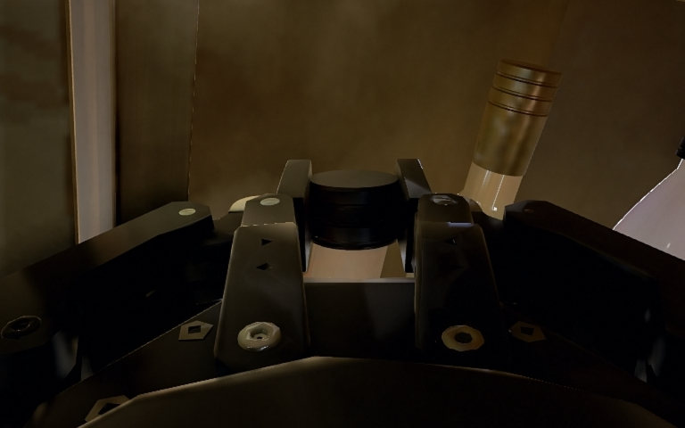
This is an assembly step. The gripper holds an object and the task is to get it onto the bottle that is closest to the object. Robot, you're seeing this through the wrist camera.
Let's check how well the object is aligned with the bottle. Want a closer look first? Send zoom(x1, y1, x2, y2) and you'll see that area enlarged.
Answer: zoom(260, 180, 420, 340)
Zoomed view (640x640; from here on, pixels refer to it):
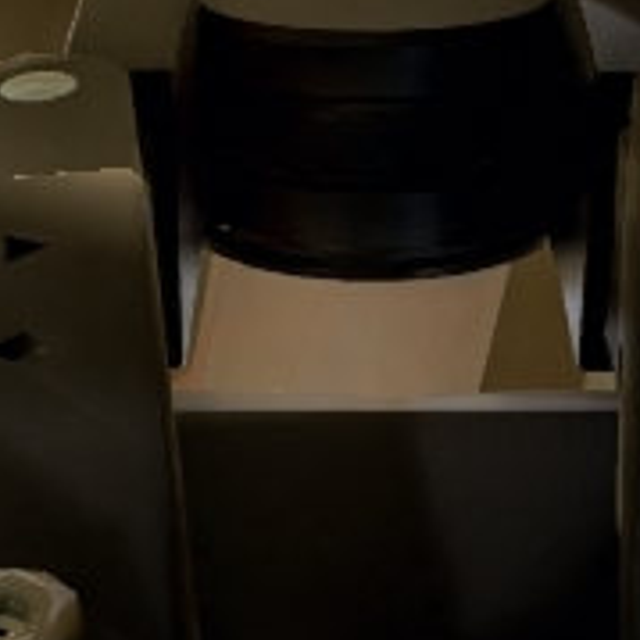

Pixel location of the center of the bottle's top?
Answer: [366, 228]

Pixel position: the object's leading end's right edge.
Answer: [558, 224]

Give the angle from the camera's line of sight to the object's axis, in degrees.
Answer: 72 degrees

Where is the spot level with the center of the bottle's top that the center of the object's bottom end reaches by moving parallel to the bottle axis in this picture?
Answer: [363, 265]

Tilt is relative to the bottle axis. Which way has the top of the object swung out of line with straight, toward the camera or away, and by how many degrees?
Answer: Away from the camera, 7°

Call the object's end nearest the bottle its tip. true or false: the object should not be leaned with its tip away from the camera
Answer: false

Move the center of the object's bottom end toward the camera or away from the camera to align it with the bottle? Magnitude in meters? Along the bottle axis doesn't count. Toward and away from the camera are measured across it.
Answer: Away, 0.0067 m

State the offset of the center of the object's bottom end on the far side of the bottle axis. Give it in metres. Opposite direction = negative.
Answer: -0.0067

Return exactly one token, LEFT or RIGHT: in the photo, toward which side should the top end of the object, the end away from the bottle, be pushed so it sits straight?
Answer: RIGHT

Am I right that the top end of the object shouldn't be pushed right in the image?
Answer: No
